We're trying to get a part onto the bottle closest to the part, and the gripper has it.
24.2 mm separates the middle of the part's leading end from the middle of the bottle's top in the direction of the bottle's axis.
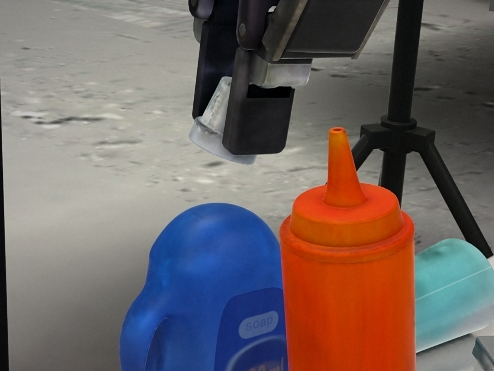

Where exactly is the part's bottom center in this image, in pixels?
(221, 149)

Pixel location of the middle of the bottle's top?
(214, 208)

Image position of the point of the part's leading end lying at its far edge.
(220, 141)

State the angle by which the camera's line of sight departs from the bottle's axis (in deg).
68°

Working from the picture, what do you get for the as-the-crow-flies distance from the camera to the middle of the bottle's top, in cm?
44.6 cm

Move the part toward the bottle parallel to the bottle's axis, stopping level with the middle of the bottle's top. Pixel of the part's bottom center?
(218, 212)

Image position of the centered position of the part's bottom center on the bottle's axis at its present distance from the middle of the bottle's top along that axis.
(217, 145)

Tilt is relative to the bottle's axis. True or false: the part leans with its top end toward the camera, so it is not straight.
False

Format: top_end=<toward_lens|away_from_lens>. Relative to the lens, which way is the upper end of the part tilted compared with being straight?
top_end=away_from_lens

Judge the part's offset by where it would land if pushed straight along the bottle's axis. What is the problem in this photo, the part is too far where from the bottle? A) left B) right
B

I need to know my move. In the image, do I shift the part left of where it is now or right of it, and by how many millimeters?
Left of it, 1.6 mm

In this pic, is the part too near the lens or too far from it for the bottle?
Too near

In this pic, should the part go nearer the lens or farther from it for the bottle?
Farther

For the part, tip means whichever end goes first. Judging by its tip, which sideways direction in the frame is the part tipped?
Left

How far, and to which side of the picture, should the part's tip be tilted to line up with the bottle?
19° to the right
